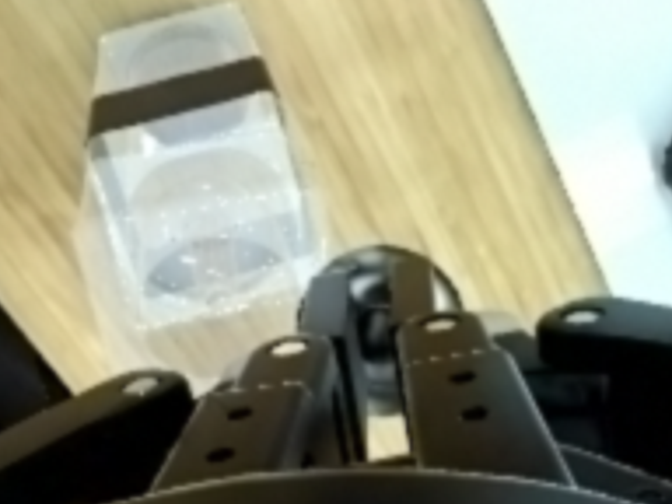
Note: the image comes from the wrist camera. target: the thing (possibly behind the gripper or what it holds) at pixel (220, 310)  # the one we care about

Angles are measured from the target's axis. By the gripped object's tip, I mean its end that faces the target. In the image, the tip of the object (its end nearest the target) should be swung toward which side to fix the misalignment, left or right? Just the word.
left
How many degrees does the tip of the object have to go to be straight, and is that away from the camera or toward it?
30°, toward the camera
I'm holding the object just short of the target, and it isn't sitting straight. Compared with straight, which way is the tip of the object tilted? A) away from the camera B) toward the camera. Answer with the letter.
A
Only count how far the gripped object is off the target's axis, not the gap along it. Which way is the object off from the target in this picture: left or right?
right
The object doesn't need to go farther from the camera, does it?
No, it doesn't.
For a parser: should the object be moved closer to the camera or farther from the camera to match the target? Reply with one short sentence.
It should be moved closer to the camera.
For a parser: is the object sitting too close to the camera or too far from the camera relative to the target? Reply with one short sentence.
It is too far from the camera.
